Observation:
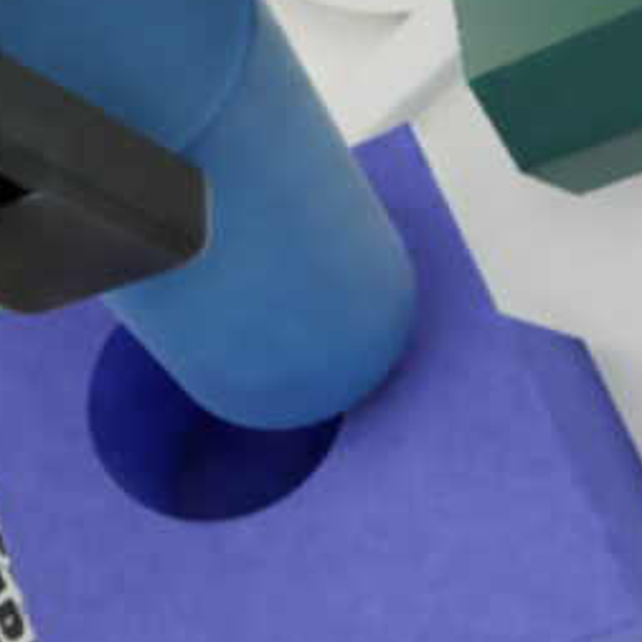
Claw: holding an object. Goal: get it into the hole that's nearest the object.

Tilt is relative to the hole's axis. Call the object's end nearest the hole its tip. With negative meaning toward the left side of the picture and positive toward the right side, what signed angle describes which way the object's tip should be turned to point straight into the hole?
-3°

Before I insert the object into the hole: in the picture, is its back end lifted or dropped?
Lifted

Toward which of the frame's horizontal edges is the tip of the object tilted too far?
Toward the bottom edge

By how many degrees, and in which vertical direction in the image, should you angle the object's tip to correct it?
2° up

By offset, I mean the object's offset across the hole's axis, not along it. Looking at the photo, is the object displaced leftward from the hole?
No

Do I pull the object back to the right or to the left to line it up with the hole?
left

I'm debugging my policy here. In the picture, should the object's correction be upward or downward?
Downward

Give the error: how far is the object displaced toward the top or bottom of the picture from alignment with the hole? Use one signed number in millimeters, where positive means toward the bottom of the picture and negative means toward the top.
-8 mm
